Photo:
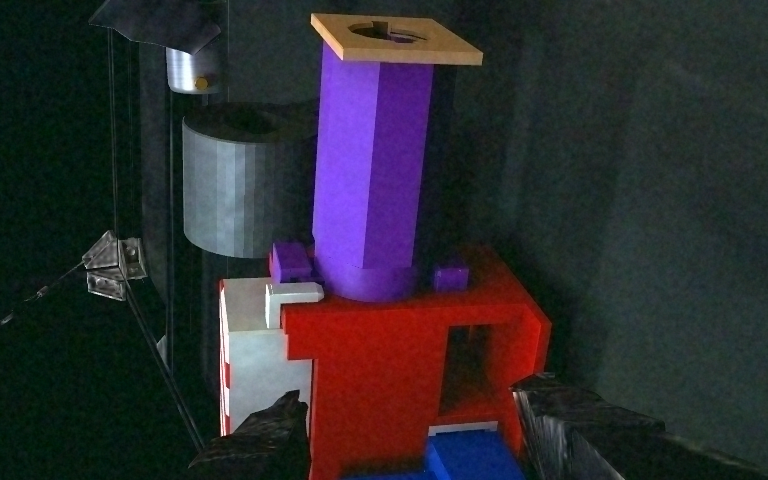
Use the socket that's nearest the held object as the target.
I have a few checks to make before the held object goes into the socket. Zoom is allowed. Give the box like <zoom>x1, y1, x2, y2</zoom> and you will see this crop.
<zoom>50, 0, 360, 310</zoom>
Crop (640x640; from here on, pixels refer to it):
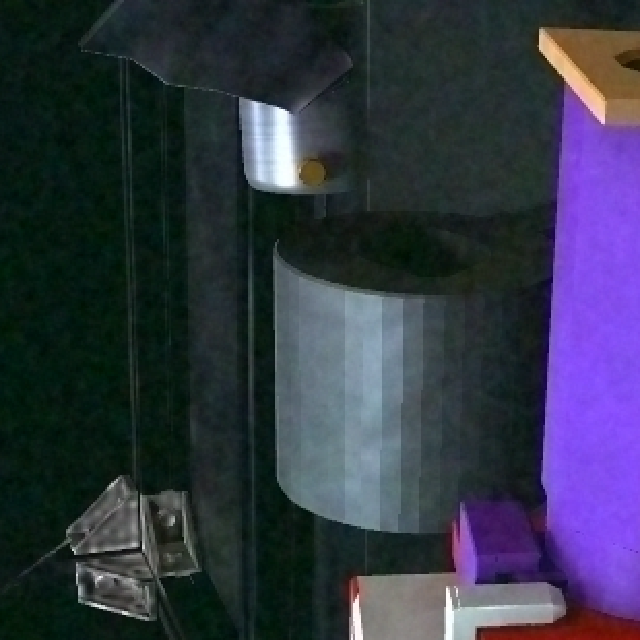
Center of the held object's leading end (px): (308, 183)
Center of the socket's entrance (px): (422, 249)
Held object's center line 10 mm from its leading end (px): (305, 119)
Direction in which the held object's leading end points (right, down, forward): [-0.03, 0.93, 0.36]
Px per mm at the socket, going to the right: 6.3
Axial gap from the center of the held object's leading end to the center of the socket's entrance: 9 mm
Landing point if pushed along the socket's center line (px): (308, 239)
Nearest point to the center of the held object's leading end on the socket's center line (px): (424, 194)
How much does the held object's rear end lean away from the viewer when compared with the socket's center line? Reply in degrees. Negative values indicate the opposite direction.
4
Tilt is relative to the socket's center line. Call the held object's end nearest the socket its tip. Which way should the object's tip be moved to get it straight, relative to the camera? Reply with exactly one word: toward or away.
away
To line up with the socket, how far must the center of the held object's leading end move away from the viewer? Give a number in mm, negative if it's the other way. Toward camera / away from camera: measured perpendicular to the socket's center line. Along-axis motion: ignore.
-3
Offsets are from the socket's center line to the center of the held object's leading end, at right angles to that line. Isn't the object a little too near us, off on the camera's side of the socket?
No
